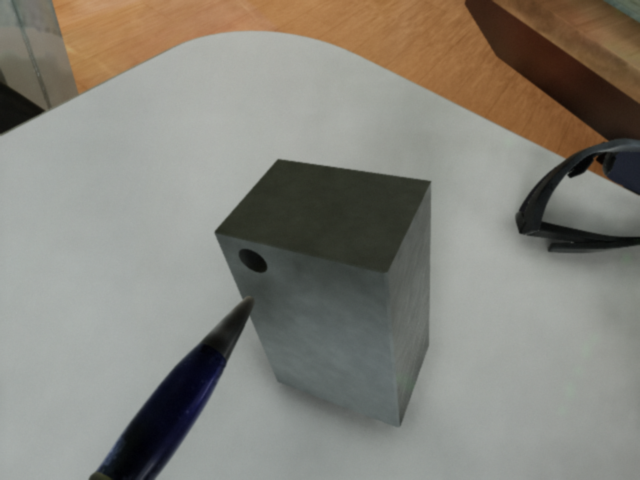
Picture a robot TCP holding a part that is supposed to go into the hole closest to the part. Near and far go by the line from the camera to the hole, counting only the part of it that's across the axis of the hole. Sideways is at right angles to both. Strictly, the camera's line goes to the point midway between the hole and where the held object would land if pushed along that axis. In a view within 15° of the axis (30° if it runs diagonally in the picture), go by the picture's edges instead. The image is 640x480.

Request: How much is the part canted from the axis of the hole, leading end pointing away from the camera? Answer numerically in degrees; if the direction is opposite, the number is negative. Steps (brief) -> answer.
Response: If it were straight, the part would be seen about 63° from end-on
It's seen about 60° from end-on
Its back end leans 63 - 60 = 3° towards the camera, so its leading end points away from the camera
So: +3
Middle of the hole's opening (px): (252, 260)
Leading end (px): (251, 298)
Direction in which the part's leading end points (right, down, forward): [0.41, -0.63, 0.66]
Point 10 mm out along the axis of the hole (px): (233, 286)
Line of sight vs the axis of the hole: 59 degrees
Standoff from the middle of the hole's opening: 10.4 mm
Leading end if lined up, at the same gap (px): (232, 287)
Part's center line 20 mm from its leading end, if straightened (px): (207, 360)
